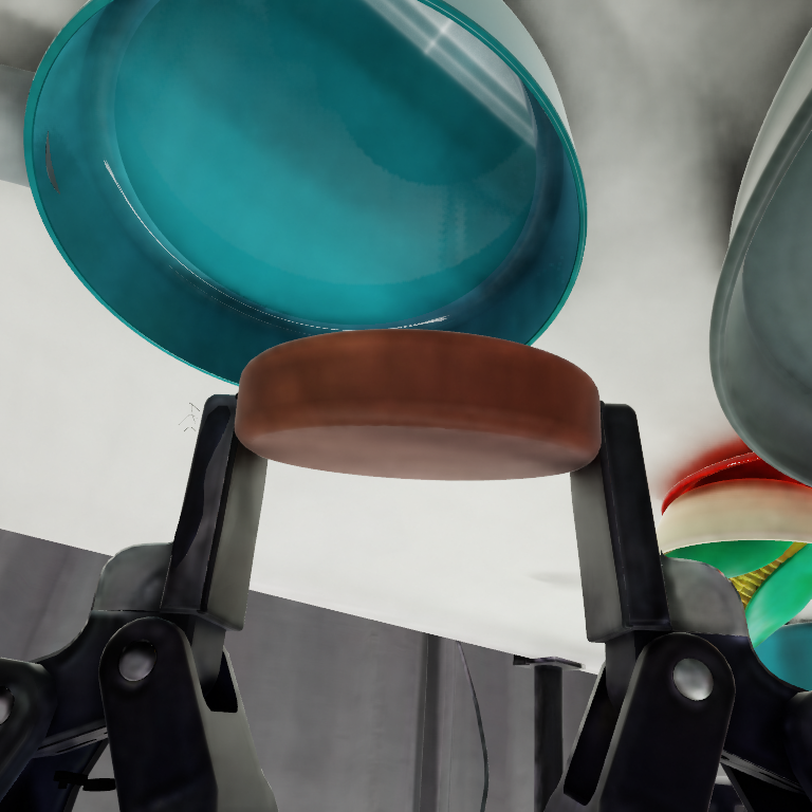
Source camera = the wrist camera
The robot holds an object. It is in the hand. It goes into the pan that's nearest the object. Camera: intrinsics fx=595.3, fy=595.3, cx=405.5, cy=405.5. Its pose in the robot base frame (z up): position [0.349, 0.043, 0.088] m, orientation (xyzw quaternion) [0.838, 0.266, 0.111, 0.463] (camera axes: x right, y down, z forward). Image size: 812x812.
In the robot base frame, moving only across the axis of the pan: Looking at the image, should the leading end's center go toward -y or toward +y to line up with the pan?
-y

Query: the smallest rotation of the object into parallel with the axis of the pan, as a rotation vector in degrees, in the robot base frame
[-16, -11, 0]

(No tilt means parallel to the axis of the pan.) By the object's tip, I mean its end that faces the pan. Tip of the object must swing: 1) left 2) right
2

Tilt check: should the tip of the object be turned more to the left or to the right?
right

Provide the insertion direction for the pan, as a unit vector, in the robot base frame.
[0.00, 0.00, -1.00]

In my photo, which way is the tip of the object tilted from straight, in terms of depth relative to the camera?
Toward the camera

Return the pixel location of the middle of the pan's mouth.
(314, 261)

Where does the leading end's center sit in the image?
(421, 387)

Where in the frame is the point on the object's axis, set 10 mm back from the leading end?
(419, 440)

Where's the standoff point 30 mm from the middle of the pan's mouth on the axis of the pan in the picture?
(291, 373)

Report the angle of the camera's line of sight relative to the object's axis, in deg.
74

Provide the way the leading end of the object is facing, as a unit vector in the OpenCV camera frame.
[0.05, -0.97, 0.24]

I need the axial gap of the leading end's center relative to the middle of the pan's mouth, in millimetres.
31.6

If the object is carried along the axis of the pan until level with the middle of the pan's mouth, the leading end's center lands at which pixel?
(428, 267)

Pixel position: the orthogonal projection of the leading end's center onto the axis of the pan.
(290, 380)
